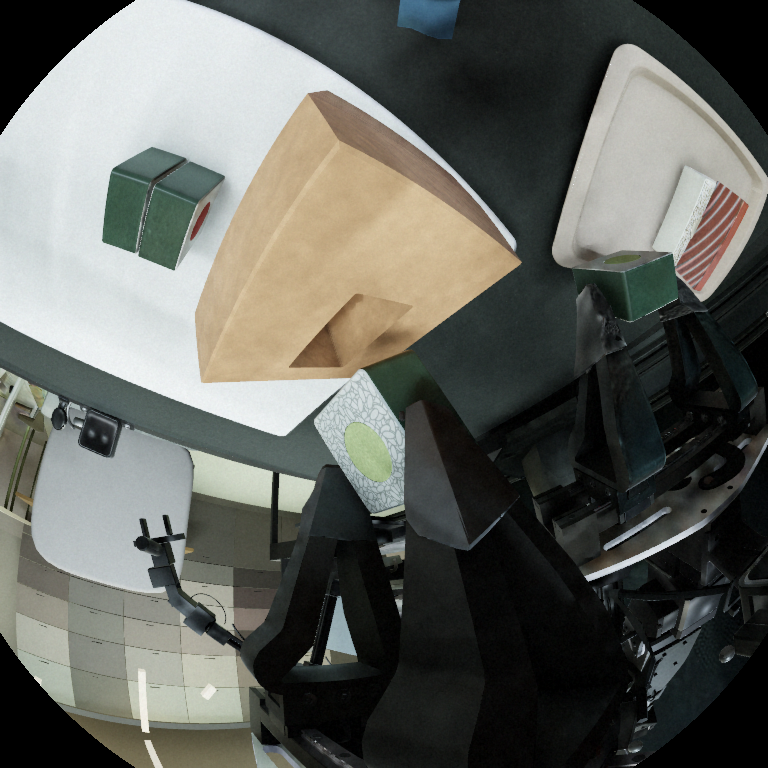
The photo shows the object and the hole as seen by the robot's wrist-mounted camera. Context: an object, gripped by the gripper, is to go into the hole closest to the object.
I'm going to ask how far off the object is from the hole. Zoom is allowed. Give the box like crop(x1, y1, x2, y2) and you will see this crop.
crop(170, 190, 480, 500)
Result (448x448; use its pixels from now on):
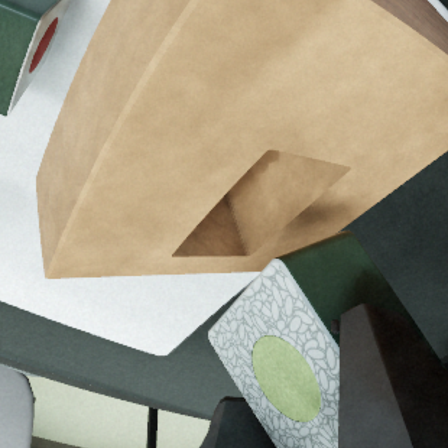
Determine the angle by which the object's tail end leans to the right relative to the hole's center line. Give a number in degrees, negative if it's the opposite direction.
13
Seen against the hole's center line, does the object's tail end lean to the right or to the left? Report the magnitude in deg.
right, 13 deg
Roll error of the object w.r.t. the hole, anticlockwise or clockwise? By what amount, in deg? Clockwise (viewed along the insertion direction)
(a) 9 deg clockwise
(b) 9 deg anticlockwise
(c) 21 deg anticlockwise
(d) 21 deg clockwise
b
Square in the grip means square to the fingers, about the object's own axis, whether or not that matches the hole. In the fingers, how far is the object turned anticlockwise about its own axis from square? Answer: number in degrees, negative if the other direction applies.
10
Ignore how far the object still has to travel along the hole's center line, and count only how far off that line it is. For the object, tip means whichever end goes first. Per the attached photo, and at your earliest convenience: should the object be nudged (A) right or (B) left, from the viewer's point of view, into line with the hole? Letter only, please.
A
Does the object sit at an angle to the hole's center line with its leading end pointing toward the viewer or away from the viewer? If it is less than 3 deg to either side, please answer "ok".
toward
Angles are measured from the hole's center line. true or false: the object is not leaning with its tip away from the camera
true
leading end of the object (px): (271, 283)
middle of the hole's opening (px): (256, 213)
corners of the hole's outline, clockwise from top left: (267, 148), (353, 167), (250, 256), (169, 256)
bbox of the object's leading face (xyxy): [204, 225, 350, 333]
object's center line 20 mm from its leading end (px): (322, 363)
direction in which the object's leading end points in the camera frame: [-0.54, -0.83, 0.15]
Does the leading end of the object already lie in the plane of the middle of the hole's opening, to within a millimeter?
no
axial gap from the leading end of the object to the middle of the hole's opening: 16.8 mm
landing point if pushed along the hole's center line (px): (248, 216)
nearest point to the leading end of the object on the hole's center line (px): (280, 280)
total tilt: 14 deg
